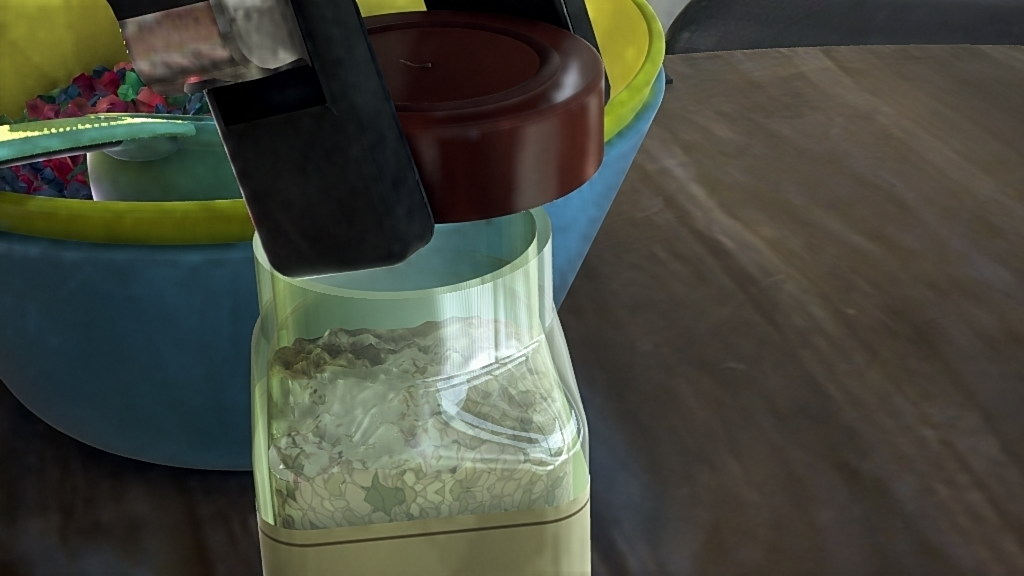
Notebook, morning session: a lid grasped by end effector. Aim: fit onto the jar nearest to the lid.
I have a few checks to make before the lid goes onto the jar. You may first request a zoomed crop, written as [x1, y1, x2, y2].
[140, 0, 680, 540]
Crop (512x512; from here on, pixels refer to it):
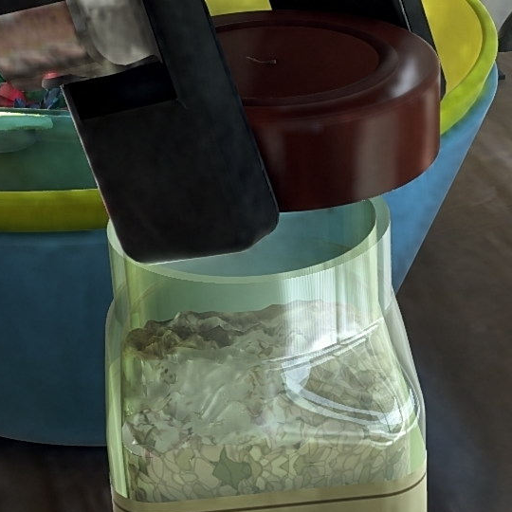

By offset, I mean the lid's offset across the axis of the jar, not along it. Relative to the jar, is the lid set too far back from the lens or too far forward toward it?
Too far back from the lens, 9.3 mm.

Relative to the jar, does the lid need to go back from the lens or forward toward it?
Forward toward the lens, 9.3 mm.

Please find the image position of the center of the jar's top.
[249, 219]

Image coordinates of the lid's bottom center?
[277, 145]

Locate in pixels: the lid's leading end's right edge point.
[440, 137]

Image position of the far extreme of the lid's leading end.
[273, 86]

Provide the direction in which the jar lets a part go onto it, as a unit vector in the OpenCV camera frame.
[0.03, 0.89, 0.45]

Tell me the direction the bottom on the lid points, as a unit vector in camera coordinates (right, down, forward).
[0.02, 0.89, 0.46]

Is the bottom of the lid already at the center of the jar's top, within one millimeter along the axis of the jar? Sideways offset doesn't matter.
No

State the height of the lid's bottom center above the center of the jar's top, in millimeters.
6.7 mm

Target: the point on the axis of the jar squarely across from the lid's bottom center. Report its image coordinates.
[246, 173]

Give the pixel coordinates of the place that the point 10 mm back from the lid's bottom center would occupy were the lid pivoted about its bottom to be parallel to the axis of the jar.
[274, 77]

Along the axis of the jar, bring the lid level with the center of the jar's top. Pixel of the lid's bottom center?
[280, 189]

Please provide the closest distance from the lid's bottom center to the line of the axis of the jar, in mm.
10.4 mm

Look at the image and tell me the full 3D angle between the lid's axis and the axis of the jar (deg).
0.5°
